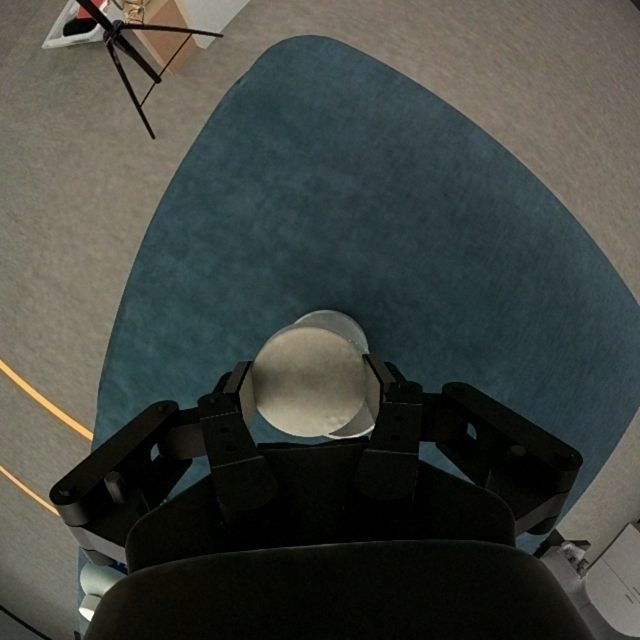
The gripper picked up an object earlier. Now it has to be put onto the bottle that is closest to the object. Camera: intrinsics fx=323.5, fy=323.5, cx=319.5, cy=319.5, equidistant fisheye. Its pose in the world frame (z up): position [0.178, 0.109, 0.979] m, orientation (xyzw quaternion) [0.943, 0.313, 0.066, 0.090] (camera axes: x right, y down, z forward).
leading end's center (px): [308, 372]
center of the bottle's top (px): [346, 402]
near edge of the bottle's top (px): [338, 361]
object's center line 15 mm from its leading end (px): [309, 382]
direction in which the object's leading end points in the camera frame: [-0.05, -0.15, 0.99]
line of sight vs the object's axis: 18°
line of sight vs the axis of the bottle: 28°
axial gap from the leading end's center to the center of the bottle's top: 2.7 mm
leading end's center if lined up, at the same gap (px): [347, 404]
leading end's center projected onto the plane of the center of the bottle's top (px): [308, 371]
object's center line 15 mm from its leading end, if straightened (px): [309, 384]

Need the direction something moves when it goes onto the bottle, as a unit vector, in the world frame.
[0.00, 0.00, -1.00]

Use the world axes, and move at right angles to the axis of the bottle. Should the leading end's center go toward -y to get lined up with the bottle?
yes

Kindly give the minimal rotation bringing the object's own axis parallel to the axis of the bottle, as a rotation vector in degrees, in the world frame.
[2, 3, 0]

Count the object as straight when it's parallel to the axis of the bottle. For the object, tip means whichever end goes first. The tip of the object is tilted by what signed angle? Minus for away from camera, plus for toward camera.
-4°

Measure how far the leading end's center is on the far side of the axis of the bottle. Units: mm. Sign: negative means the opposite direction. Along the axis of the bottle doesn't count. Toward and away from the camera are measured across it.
-23.1

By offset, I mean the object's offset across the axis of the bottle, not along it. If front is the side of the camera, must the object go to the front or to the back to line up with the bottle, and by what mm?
To the back, 23.1 mm.
